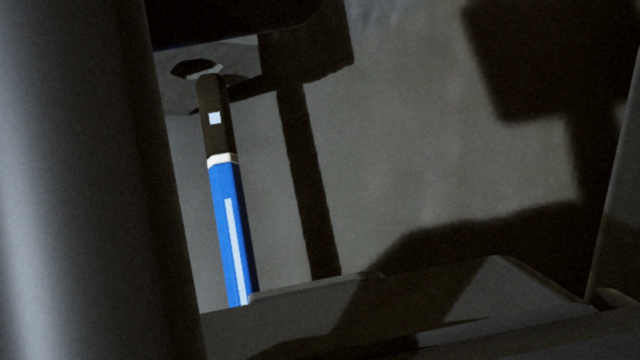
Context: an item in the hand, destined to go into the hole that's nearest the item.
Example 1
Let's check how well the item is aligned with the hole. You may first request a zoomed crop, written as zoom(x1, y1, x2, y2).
zoom(130, 20, 290, 180)
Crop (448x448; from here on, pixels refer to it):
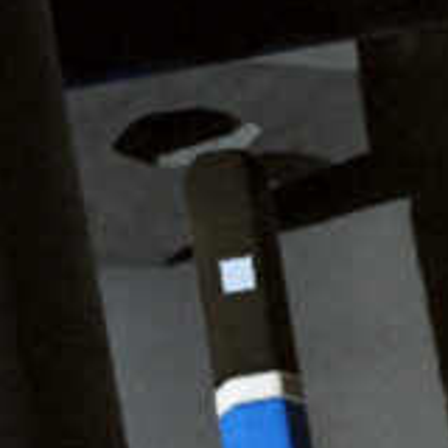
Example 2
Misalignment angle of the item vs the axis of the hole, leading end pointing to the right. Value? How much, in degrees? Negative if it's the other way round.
-1
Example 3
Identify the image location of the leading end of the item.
(221, 156)
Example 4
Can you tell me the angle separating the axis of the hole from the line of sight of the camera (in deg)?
67°
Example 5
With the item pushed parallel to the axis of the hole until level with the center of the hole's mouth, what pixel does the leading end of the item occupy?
(219, 141)
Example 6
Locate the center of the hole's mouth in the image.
(186, 138)
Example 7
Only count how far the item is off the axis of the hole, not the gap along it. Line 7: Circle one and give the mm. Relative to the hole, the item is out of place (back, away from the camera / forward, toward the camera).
Back, away from the camera, 1.6 mm
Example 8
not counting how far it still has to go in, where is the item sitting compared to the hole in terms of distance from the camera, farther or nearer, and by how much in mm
farther, 1.6 mm
